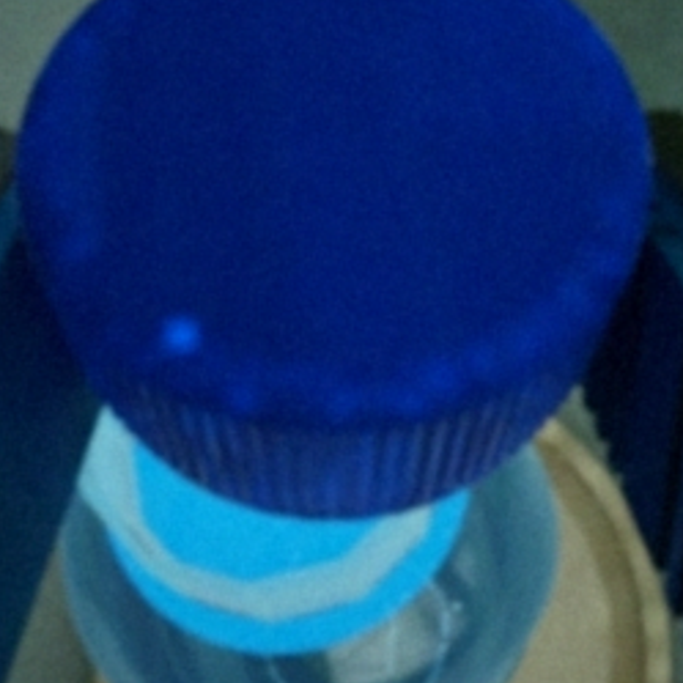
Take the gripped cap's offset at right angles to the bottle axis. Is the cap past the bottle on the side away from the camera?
Yes
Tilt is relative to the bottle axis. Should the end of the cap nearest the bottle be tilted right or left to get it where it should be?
right
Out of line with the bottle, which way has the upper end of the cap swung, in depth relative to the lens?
Away from the lens
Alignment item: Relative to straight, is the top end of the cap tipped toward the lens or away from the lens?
The top end is tipped 3° away from the lens.
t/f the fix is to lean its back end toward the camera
true
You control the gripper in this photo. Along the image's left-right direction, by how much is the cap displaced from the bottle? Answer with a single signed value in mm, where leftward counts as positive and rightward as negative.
-9.3 mm
